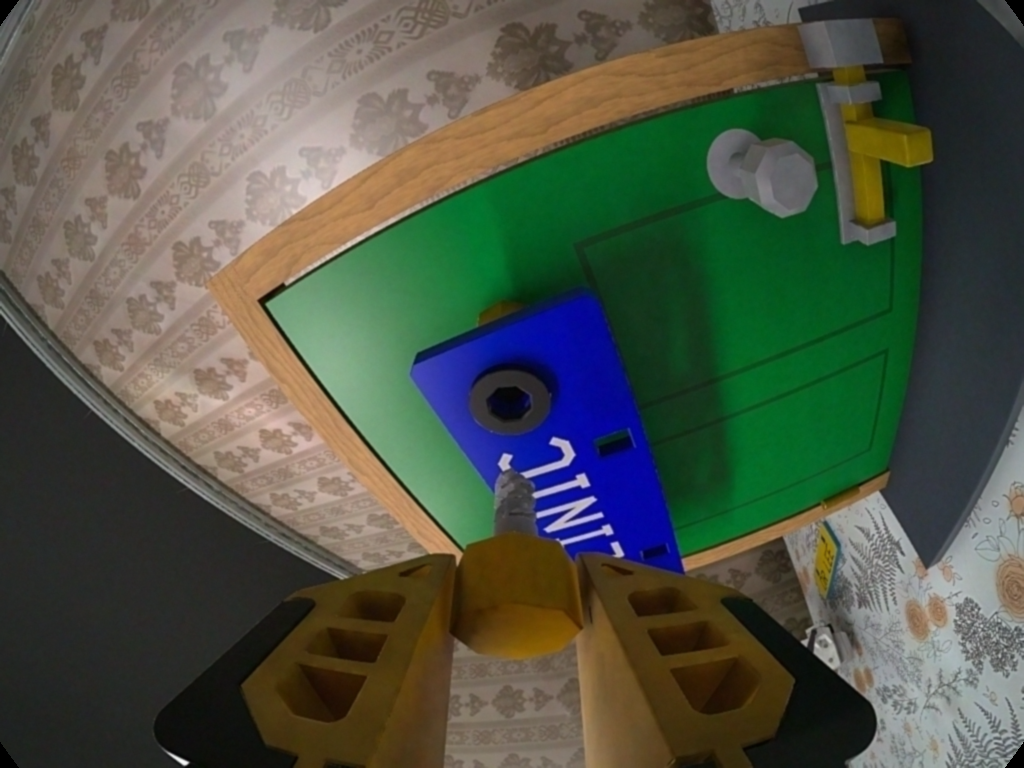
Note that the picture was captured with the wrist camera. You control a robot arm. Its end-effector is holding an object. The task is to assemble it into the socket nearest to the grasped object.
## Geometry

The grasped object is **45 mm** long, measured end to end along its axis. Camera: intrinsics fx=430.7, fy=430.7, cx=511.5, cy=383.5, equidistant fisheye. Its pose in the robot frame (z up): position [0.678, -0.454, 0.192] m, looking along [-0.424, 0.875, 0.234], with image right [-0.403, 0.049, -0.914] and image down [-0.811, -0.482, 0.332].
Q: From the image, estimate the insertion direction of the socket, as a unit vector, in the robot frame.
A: [0.12, 0.99, 0.00]

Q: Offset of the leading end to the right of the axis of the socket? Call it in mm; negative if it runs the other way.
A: +1.4

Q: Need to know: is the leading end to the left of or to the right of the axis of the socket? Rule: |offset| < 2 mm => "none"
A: none
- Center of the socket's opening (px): (509, 404)

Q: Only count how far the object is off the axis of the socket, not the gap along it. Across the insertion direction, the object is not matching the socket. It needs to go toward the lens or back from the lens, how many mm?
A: Toward the lens, 8.2 mm.

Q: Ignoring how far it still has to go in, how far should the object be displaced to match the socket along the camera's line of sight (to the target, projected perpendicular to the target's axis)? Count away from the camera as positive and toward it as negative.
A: -8.2 mm
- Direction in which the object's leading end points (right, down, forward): [0.00, -0.50, 0.87]

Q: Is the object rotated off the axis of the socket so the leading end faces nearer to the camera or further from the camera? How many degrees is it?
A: 5° further

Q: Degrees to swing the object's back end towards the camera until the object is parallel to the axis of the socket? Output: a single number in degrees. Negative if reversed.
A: -5

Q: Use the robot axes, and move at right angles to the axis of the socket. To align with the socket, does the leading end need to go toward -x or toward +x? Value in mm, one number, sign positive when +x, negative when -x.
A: +8.0

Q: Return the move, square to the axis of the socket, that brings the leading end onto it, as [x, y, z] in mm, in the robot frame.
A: [8.0, -0.9, -2.0]
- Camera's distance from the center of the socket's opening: 12.4 cm

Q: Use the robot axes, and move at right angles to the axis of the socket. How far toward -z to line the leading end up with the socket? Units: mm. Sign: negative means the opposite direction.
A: +2.0
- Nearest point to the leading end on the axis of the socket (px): (509, 458)
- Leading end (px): (514, 480)
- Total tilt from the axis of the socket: 5°
